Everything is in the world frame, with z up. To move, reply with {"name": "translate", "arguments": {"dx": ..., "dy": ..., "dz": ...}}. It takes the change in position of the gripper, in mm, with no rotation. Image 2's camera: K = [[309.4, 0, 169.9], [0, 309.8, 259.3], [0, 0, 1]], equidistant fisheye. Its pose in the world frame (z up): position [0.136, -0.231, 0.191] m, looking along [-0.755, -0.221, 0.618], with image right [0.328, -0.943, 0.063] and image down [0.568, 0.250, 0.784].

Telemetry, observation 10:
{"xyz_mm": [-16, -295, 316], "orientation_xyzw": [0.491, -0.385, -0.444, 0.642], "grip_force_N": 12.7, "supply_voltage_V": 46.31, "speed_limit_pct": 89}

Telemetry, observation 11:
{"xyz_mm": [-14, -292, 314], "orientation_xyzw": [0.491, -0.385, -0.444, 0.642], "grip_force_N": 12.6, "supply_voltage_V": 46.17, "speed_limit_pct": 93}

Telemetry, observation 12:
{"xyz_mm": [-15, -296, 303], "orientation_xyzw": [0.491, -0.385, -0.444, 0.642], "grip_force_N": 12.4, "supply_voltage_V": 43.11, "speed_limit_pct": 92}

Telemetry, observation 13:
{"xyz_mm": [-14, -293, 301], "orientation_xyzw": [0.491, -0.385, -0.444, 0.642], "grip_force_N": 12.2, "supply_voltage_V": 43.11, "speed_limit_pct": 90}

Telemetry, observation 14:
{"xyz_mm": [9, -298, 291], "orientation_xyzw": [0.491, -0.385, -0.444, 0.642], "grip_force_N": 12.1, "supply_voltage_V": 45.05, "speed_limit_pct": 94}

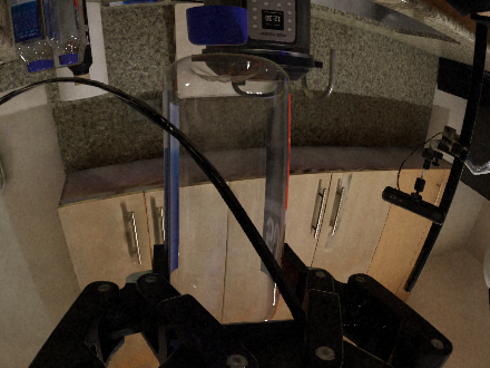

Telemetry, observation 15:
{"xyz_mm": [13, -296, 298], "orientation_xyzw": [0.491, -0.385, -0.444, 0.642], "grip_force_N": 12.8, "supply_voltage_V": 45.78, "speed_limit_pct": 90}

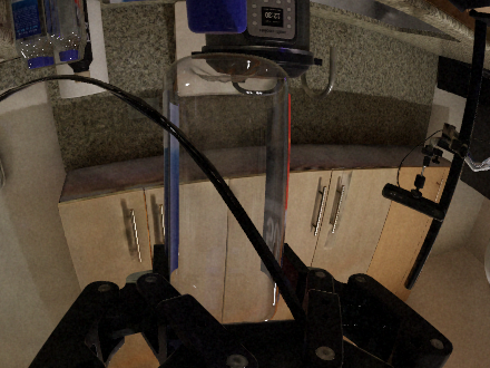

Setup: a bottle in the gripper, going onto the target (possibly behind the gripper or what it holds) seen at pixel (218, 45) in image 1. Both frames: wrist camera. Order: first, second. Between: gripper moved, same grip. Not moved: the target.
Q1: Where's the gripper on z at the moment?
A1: 298 mm
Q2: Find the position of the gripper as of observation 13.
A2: [-14, -293, 301]
